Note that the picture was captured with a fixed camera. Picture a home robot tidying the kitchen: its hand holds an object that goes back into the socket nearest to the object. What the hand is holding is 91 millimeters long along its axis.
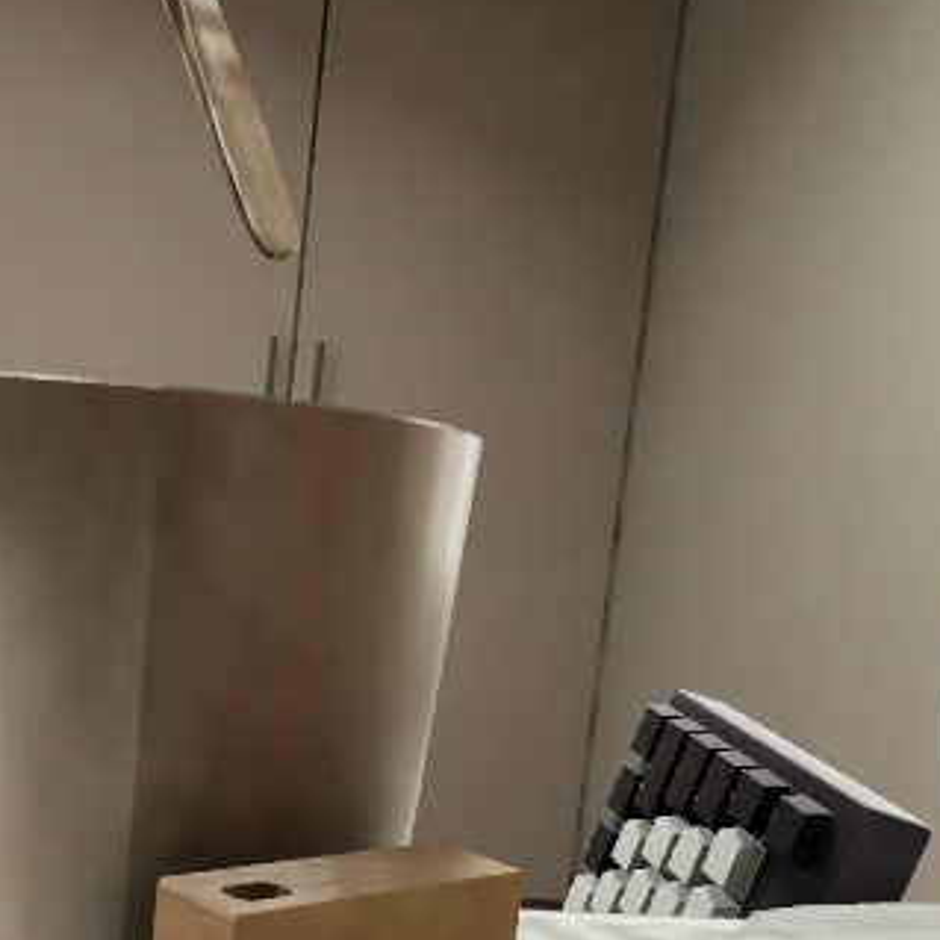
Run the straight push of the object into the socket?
Not yet. Swing the object's upper end 24.5 degrees to the right and 14.2 degrees toward the viewer, pivoting on its bottom. Move the object 3.6 mm to the right and 1.1 mm toward the viewer. Then slide it straight in.
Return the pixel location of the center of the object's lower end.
(282, 255)
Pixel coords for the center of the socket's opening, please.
(257, 891)
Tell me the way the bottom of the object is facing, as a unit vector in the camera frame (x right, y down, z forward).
[0.33, 0.94, -0.11]
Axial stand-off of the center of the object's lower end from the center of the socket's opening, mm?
65.4 mm
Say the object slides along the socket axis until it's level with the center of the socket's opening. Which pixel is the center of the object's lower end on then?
(223, 885)
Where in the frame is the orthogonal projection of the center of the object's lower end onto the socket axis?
(318, 257)
